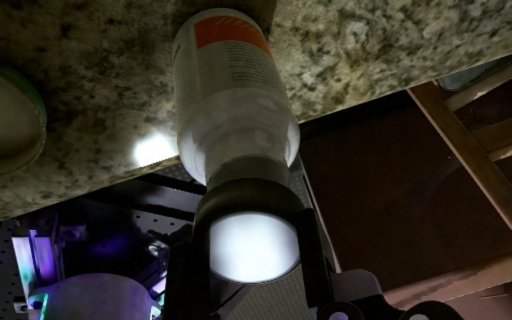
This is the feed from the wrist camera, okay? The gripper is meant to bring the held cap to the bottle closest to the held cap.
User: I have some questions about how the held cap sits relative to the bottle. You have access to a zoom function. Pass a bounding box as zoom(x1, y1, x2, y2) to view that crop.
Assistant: zoom(140, 110, 320, 290)
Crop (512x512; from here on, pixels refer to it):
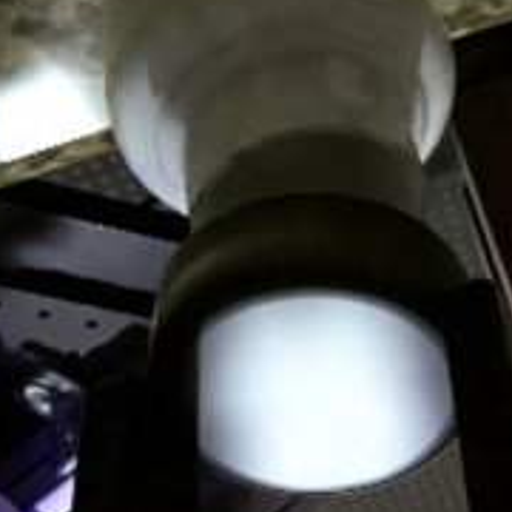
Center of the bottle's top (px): (311, 216)
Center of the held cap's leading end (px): (314, 311)
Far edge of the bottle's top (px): (327, 294)
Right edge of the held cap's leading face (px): (473, 293)
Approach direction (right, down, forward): [-0.17, -0.66, 0.73]
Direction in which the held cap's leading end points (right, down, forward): [-0.01, -0.60, 0.80]
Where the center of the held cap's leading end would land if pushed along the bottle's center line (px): (301, 248)
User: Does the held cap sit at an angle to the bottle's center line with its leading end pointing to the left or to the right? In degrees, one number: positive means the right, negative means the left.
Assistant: 8.5
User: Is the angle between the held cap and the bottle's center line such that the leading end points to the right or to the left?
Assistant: Right
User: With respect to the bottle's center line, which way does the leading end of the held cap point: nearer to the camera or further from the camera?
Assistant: Further
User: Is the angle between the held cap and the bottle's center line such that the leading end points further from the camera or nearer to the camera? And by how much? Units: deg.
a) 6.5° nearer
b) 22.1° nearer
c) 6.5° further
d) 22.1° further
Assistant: c
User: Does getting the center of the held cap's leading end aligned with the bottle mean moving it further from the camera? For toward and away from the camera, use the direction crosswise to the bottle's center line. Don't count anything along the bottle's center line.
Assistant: No
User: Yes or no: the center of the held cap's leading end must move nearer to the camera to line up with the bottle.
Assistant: Yes
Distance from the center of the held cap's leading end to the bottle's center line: 6 mm
